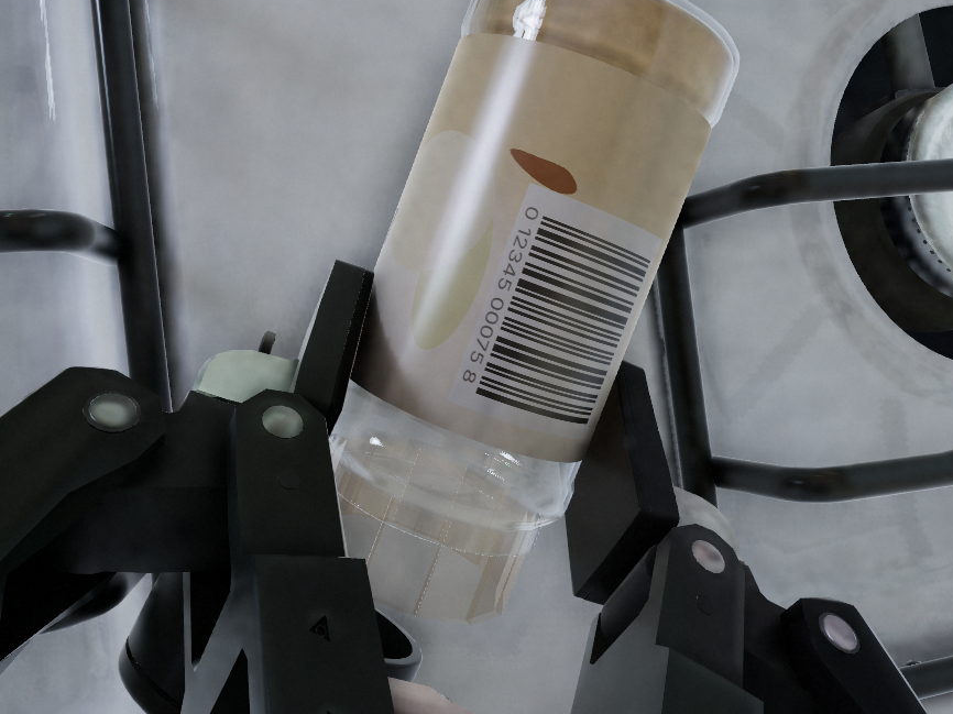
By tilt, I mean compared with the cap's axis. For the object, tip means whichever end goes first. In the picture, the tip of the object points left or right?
right
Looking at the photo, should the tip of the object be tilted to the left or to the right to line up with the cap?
To the left.
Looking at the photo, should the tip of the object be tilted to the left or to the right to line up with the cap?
To the left.
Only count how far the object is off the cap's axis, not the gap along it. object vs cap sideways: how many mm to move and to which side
12.9 mm, left
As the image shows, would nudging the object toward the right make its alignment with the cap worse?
Yes
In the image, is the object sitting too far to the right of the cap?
Yes
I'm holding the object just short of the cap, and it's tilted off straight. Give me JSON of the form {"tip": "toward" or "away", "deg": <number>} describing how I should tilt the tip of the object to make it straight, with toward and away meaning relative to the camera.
{"tip": "toward", "deg": 13.1}
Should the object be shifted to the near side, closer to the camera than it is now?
Yes
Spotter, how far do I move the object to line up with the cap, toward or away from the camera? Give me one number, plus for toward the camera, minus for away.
+7.6 mm
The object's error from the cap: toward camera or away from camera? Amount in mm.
Away from camera, 7.6 mm.
